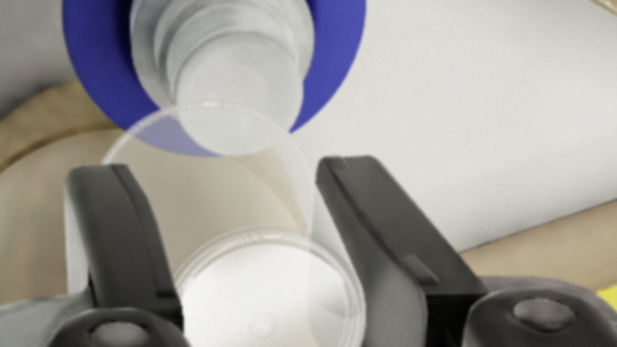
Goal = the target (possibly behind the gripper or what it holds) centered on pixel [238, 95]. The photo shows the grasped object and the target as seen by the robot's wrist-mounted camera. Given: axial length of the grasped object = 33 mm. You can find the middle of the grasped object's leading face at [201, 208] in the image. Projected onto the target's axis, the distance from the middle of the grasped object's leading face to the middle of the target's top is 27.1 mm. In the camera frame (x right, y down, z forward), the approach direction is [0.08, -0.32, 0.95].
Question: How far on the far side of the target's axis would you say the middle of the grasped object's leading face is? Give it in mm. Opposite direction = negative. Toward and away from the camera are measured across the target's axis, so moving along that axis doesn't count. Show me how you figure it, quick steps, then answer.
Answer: Leading end at [201, 208], target at [238, 95]
Gap along the axis ≈ 27.1 mm
Pushed straight on, it lands at [190, 141]
Its miss has a component of 34.2 px further from the camera
Scale that way ≈ 7.07 px/mm
Offset = 34.2 / 7.07 = 4.8 mm
=> 4.8
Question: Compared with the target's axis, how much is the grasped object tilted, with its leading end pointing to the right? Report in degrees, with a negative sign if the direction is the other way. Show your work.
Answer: Leading end at [201, 208]
30 mm back along its center line: [256, 313]
If it were straight, that would be at [218, 309]
The difference has a component of 35.6 px to the right
At about 9.97 px/mm, that's 35.6 / 9.97 = 3.6 mm
Its tail end leans asin(3.6 / 30) = 7° that way, so its leading end points to the left
=> -7
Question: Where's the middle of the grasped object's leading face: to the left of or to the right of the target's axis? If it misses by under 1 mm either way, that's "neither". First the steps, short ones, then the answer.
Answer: Leading end at [201, 208], target at [238, 95]
Gap along the axis ≈ 27.1 mm
Pushed straight on, it lands at [190, 141]
Its miss has a component of 57.1 px to the left
Scale that way ≈ 7.47 px/mm
Offset = 57.1 / 7.47 = 7.6 mm
=> Left
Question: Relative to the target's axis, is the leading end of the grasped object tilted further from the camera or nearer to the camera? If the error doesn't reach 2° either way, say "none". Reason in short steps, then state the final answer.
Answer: If it were straight, the grasped object would be seen about 20° from end-on
It's seen about 23° from end-on
Its tail end leans 23 - 20 = 3° further from the camera, so its leading end points nearer to the camera
=> Nearer
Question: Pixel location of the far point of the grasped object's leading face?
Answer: [225, 310]
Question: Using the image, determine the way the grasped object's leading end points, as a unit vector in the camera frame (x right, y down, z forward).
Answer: [-0.05, -0.33, 0.94]
